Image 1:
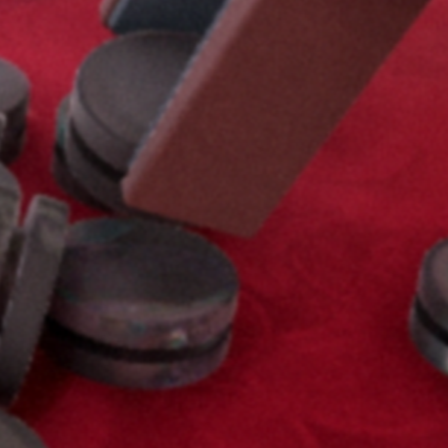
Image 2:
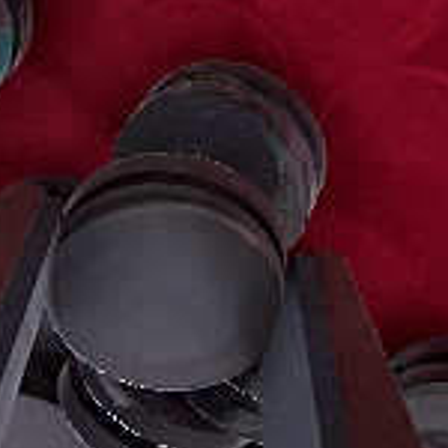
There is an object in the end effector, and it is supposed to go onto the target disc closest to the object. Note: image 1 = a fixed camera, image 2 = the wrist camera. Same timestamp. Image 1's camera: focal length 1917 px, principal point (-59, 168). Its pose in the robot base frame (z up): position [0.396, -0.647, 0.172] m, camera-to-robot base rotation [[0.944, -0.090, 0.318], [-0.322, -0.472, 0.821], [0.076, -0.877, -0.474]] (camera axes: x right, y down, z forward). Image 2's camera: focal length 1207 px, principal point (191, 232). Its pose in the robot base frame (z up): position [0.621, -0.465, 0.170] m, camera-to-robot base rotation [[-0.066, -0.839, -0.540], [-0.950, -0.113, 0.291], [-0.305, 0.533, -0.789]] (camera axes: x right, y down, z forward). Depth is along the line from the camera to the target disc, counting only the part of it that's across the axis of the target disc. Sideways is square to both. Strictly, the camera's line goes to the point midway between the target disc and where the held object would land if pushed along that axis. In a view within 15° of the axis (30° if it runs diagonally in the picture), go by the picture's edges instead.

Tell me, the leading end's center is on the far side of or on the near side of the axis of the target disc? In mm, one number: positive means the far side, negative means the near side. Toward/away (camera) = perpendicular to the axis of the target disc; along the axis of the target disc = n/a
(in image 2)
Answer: -2

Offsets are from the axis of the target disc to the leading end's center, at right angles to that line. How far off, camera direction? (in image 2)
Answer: 2 mm too close to the camera.

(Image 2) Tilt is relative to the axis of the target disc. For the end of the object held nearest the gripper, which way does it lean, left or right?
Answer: right

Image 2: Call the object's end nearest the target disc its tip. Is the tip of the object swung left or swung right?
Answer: It's swung left.

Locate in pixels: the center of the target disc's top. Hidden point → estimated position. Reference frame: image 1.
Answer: (137, 266)

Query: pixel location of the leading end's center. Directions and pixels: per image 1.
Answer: (168, 157)

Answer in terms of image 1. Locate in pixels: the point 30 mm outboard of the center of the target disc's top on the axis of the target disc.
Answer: (161, 101)

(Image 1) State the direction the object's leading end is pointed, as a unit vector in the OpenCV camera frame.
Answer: [-0.09, 0.75, 0.65]

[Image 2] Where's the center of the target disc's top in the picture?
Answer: (208, 187)

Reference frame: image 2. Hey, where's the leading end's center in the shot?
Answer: (172, 247)

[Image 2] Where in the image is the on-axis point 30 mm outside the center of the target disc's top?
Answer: (145, 295)

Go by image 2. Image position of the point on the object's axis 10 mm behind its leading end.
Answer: (164, 290)

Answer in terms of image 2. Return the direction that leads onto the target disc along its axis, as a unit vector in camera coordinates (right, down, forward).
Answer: [0.31, -0.53, 0.79]

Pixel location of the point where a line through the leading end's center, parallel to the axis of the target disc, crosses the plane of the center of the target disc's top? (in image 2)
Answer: (213, 176)

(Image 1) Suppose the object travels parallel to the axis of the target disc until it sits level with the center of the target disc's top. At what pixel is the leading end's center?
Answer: (151, 268)

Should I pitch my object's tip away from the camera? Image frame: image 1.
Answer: No.

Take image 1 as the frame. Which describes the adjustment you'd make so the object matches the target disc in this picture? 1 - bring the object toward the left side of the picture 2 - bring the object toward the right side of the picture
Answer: 1

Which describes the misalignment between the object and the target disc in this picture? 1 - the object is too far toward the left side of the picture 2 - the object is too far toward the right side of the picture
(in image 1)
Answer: 2
